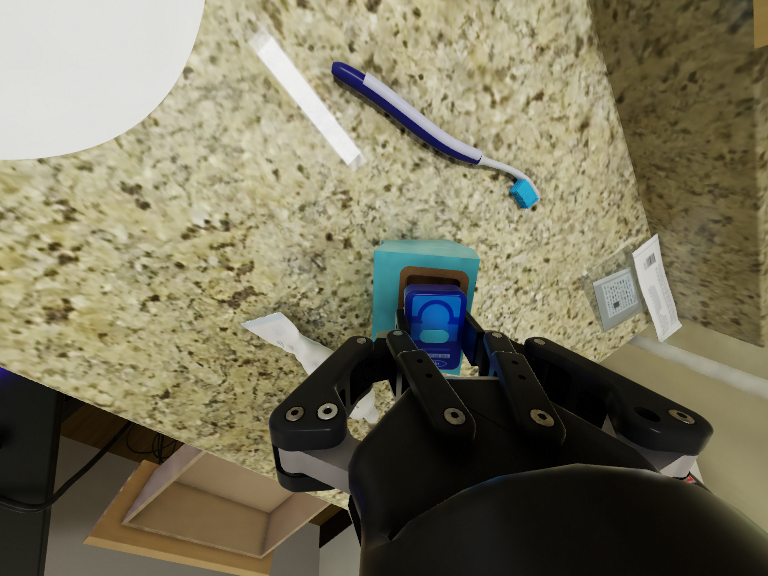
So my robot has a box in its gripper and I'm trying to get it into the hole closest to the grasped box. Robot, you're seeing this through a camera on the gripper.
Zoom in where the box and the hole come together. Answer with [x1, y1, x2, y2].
[330, 240, 480, 390]
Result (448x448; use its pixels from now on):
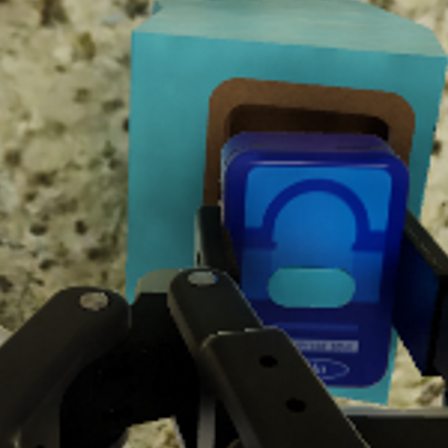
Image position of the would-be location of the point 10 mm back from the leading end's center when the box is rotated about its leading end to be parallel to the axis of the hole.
(295, 262)
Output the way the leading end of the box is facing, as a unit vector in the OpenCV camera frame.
[0.04, -0.29, 0.96]
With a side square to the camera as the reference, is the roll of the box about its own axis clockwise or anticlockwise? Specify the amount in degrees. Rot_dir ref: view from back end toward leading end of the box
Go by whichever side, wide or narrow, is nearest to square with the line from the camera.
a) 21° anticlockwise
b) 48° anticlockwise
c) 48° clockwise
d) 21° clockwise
d
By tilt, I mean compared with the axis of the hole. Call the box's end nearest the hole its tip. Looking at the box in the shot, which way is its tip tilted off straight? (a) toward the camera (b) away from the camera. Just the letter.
b
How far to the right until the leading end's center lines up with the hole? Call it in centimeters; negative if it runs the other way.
-0.1
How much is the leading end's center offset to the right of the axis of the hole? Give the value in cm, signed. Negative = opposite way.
0.1
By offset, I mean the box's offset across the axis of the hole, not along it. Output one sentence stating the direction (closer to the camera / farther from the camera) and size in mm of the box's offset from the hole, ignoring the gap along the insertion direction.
The box is 3 mm farther from the camera.
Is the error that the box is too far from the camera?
Yes
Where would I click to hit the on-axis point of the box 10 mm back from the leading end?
(304, 261)
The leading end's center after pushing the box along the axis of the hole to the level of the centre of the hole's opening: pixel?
(299, 229)
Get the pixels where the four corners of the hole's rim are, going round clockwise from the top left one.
(225, 100), (396, 117), (363, 328), (212, 304)
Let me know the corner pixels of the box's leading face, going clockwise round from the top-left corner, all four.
(222, 129), (390, 132), (367, 346), (214, 341)
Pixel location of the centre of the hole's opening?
(297, 218)
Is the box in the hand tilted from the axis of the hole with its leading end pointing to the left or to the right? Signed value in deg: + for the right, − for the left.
-11
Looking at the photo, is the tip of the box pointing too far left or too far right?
It's pointing too far left.
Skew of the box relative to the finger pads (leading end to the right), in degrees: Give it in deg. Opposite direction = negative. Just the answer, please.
2
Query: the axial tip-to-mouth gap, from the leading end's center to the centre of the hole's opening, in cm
0.7
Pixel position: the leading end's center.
(298, 242)
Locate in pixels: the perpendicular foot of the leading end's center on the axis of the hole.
(295, 231)
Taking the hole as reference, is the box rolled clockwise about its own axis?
No
